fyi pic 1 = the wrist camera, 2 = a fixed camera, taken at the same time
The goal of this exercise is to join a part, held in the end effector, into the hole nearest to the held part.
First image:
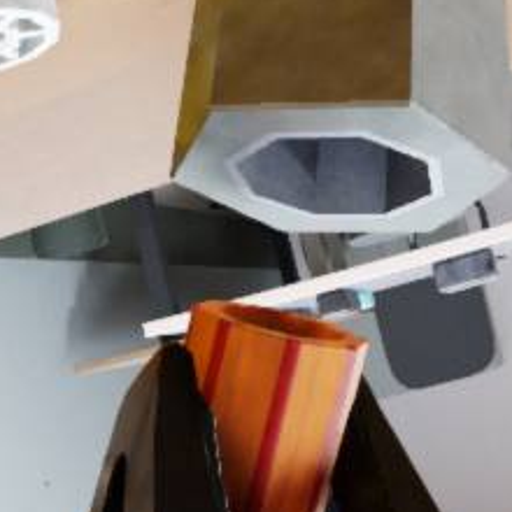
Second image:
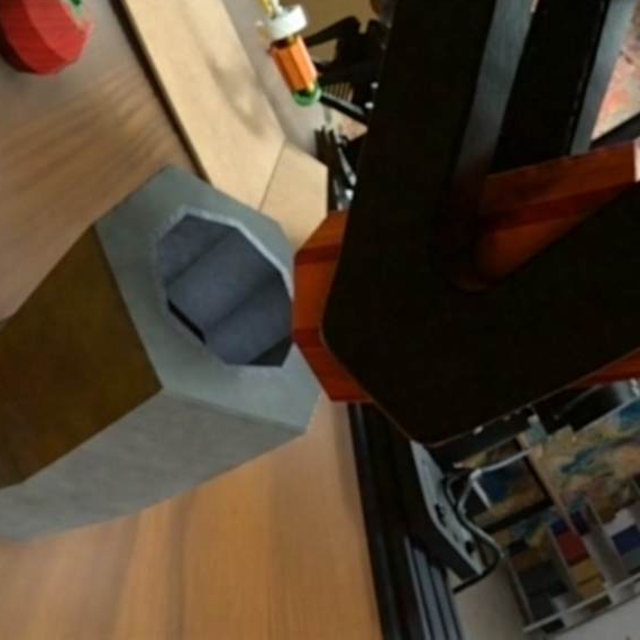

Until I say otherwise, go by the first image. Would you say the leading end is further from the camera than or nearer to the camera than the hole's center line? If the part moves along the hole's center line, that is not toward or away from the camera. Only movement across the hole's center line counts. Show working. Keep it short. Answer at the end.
The first image: leading end at [282, 322], hole at [335, 179]
The second image: leading end at [350, 309], hole at [232, 289]
Let g be the gap along the axis, d the offset away from the first image's camera, and s the offset to the right in the first image
s ≈ -5.1 mm
In the first image it looks 18.2 mm out along the axis: 0.92 g + 0.4 d + 0.01 s = 18.2
In the second image it looks 10.1 mm across the axis (down is positive): 1.0 d + 0.03 s = 10.1
Solving: g = 15.4 mm, d = 10.3 mm
Answer: further
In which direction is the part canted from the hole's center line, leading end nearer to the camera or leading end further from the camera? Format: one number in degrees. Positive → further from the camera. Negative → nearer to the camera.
-23
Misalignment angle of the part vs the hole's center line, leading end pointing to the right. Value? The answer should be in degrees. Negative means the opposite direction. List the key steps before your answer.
Leading end at [282, 322]
20 mm back along its center line: [246, 471]
If it were straight, that would be at [267, 482]
The difference has a component of 24.6 px to the left
At about 8.11 px/mm, that's 24.6 / 8.11 = 3.0 mm
Its rear end leans asin(3.0 / 20) = 9° that way, so its leading end points to the right
Answer: 9
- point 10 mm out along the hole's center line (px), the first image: [330, 258]
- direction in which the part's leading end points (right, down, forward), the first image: [0.23, -0.97, 0.00]
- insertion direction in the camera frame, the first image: [0.10, -0.91, 0.40]
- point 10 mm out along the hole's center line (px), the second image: [280, 250]
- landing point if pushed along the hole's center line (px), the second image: [263, 367]
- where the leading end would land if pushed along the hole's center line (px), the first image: [292, 207]
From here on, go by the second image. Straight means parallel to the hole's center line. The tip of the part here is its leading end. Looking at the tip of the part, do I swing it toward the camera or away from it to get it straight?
Toward
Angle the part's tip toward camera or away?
toward
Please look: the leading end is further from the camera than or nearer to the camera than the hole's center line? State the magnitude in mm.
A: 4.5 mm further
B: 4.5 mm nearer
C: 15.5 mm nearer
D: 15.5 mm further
B
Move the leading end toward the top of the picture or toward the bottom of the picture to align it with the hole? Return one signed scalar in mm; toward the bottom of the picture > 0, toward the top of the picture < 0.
-10.5
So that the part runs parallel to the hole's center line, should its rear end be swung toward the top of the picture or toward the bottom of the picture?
up
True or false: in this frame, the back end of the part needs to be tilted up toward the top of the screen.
True
